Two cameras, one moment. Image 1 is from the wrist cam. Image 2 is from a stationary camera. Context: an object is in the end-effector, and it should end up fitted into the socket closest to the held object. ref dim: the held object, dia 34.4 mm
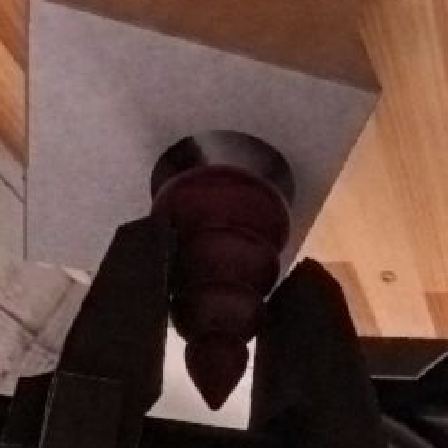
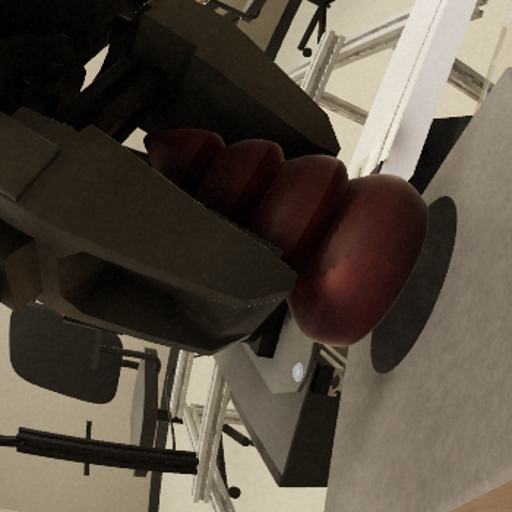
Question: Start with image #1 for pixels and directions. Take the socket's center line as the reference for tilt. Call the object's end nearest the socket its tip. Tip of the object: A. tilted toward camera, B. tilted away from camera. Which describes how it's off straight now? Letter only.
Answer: A

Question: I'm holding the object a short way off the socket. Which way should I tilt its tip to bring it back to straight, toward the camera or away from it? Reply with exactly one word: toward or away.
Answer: away
